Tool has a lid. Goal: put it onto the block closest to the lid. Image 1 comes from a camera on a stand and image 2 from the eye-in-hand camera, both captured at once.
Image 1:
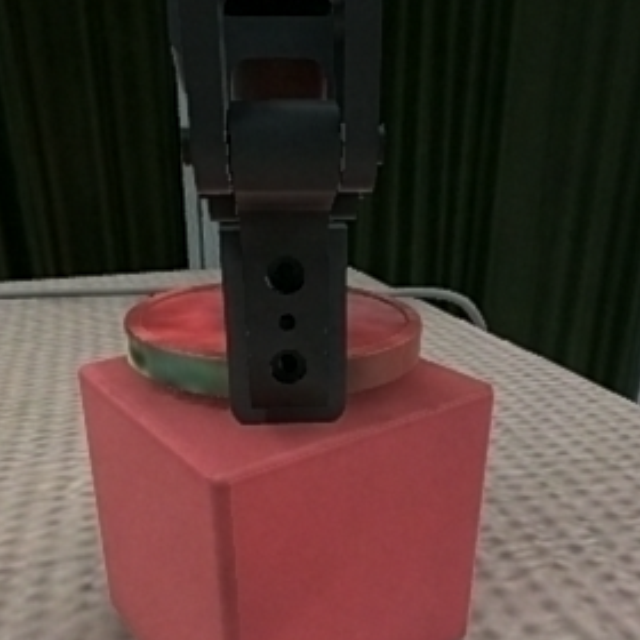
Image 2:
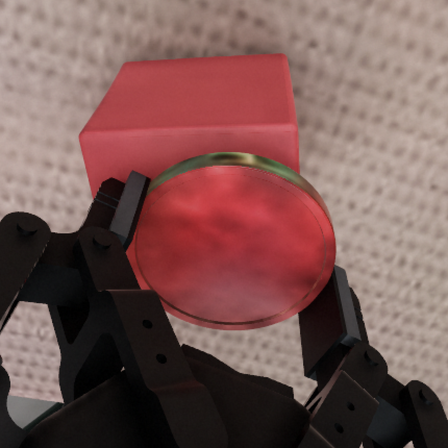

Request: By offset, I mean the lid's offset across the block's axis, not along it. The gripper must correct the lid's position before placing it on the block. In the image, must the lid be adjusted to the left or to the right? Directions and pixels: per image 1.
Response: To the right

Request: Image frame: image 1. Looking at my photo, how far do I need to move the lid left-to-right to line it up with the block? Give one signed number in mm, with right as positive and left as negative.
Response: +0.6 mm

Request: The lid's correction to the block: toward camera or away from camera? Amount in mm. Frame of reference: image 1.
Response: Toward camera, 12.8 mm.

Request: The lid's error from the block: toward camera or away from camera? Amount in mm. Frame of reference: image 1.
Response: Away from camera, 12.8 mm.
